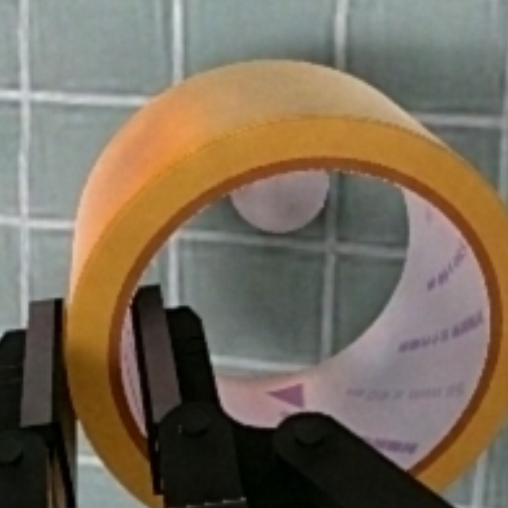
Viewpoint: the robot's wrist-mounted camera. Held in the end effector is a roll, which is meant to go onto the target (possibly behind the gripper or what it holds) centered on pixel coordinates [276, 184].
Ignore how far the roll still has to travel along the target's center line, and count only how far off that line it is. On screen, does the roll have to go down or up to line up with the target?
Up
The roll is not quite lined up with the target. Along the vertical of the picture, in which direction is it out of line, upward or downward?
Downward
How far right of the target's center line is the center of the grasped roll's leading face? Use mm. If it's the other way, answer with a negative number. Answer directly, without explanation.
+3.3
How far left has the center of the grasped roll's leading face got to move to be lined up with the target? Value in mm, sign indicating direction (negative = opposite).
+3.3
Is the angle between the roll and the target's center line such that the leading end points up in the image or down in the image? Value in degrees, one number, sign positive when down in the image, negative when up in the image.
-8
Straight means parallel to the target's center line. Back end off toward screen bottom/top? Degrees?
Toward screen bottom, 8°
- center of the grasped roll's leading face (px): (266, 246)
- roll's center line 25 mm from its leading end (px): (284, 287)
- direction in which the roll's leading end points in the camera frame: [-0.16, -0.31, 0.94]
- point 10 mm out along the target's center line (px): (270, 190)
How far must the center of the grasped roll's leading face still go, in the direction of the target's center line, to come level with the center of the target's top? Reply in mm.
Unclear from nearly end-on: roughly 21 to 49 mm. A side view would help.
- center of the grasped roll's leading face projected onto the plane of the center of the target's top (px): (287, 217)
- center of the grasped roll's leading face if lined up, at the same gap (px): (253, 208)
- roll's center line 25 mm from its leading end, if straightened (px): (246, 273)
